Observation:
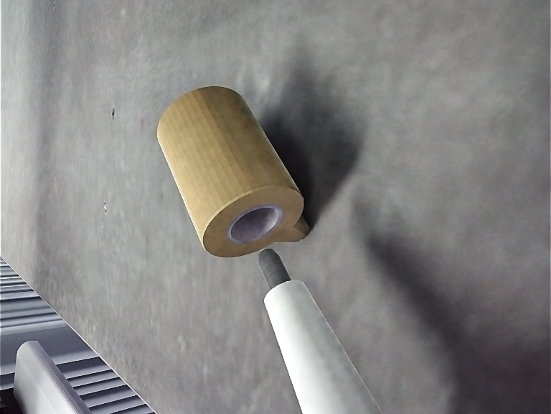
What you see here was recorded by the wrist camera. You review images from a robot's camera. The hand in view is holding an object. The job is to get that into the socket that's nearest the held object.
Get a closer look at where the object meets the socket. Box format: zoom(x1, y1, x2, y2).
zoom(150, 94, 470, 414)
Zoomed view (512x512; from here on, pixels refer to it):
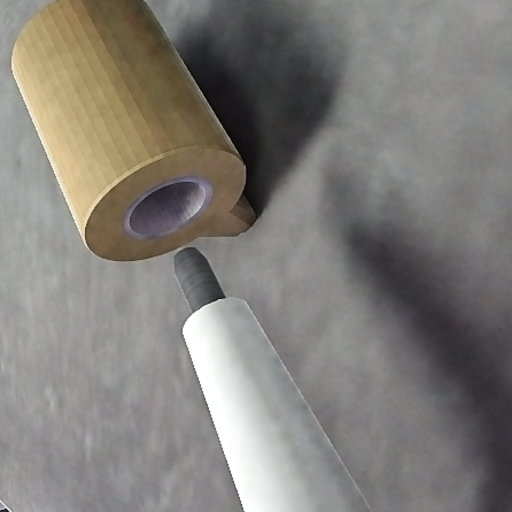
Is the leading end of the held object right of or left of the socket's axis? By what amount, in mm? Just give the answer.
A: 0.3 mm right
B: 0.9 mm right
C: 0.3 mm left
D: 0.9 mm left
D
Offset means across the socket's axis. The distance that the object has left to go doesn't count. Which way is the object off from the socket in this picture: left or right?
left
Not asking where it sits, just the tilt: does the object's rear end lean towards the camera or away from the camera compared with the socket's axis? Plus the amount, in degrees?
6° towards
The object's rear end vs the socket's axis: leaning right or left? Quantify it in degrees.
1° left
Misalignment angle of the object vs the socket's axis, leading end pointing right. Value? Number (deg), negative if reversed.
+1
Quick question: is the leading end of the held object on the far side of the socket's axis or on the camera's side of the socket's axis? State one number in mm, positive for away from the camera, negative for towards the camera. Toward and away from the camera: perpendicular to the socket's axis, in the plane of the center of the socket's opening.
-0.5
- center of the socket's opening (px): (168, 209)
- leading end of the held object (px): (185, 254)
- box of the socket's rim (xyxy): [129, 181, 205, 234]
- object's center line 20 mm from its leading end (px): (232, 356)
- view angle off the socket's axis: 60°
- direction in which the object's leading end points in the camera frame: [-0.37, -0.71, 0.60]
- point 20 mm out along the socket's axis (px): (217, 305)
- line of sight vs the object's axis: 58°
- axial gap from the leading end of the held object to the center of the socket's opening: 9.6 mm
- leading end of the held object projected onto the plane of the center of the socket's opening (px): (162, 210)
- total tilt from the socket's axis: 6°
